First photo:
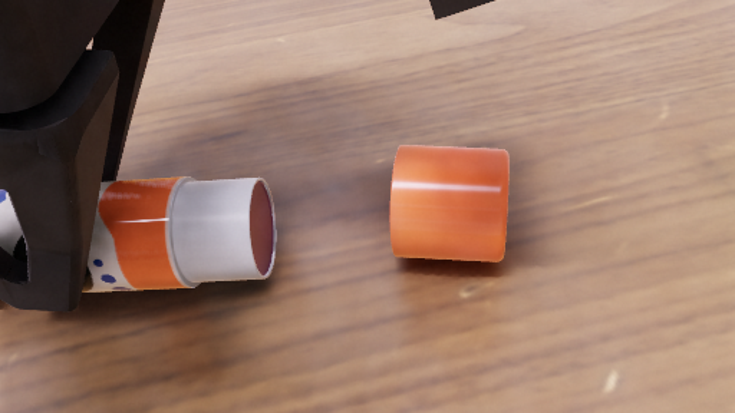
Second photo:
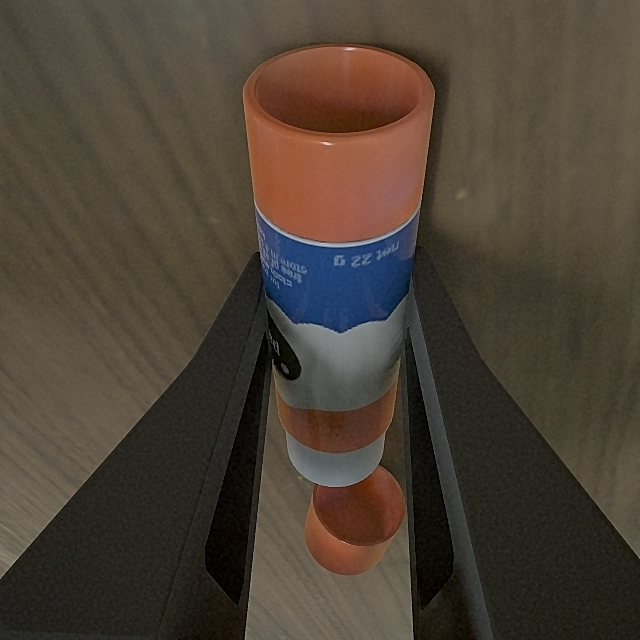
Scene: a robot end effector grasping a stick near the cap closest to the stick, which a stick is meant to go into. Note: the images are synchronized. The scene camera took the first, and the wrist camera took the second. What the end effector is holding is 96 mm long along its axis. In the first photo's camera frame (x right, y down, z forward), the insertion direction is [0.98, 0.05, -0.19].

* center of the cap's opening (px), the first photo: [399, 200]
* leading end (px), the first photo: [264, 228]
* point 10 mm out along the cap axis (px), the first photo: [358, 198]
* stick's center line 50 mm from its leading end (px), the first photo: [66, 238]
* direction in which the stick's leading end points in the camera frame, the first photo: [0.99, -0.06, -0.09]
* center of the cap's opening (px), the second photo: [359, 500]
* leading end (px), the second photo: [335, 442]
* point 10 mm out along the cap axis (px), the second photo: [365, 484]
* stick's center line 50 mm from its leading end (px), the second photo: [336, 309]
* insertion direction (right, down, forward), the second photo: [-0.13, 0.65, 0.75]
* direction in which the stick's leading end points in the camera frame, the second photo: [0.01, 0.66, 0.75]
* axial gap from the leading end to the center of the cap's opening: 0.0310 m
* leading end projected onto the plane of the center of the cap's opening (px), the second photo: [319, 497]
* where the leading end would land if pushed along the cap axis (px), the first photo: [391, 235]
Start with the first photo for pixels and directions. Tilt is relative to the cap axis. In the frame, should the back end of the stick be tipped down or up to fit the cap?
up
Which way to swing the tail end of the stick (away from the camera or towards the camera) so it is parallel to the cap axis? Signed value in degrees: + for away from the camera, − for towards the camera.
+6
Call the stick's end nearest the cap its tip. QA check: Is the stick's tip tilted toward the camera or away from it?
The tip is tilted 6° away from the camera.
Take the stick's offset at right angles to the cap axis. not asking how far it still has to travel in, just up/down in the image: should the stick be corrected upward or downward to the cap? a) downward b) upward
b
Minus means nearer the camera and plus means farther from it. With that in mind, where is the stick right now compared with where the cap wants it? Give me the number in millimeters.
-8.4 mm
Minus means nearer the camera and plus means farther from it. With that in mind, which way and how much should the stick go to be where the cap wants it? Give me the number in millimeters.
+8.4 mm
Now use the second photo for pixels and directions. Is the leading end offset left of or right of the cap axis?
left
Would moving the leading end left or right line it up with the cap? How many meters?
right, 0.0111 m
